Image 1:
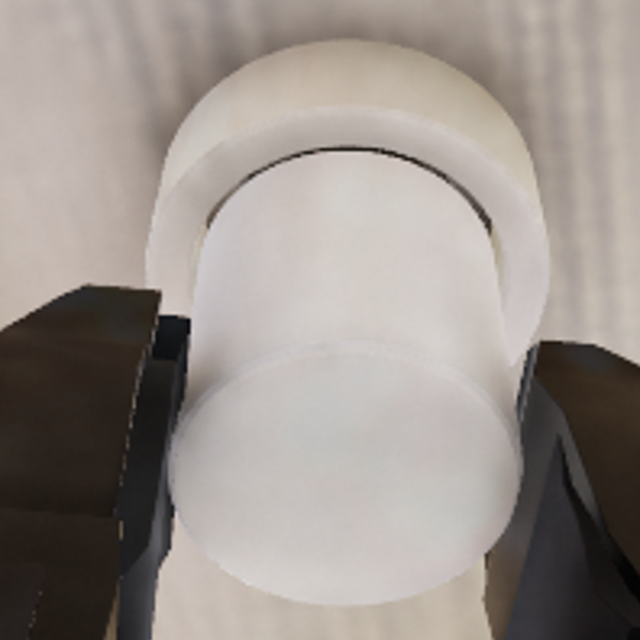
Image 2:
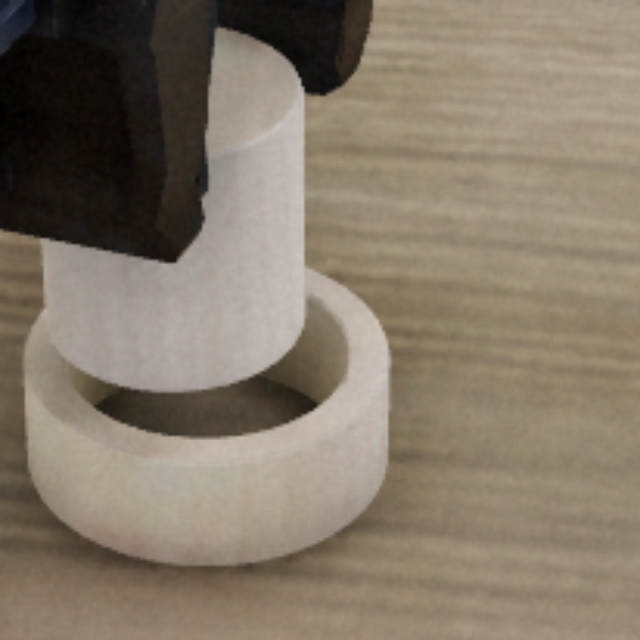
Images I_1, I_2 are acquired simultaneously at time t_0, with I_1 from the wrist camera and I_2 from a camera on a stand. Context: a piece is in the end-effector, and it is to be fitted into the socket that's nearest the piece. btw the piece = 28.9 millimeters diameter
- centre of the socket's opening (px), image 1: (349, 285)
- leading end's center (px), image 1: (347, 278)
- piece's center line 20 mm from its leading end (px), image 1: (346, 407)
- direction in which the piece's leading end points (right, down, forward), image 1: [-0.03, -0.55, 0.83]
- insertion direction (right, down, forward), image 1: [-0.03, -0.56, 0.82]
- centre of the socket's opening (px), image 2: (206, 349)
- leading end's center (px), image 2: (175, 316)
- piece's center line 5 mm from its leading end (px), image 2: (174, 280)
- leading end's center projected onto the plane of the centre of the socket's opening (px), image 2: (175, 344)
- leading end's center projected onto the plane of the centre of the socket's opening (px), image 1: (348, 256)
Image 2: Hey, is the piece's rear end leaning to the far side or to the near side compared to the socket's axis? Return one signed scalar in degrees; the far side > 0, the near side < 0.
0
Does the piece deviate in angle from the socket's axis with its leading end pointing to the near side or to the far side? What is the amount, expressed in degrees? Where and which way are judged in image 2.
0 degrees
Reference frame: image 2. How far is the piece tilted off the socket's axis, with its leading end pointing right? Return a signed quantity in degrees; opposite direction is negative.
1
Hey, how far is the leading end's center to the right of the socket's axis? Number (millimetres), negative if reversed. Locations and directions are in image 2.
-3.4
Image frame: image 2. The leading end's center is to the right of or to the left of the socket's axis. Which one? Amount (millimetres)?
3.4 mm left
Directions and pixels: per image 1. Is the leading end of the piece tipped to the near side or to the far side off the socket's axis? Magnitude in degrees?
1 degree to the far side
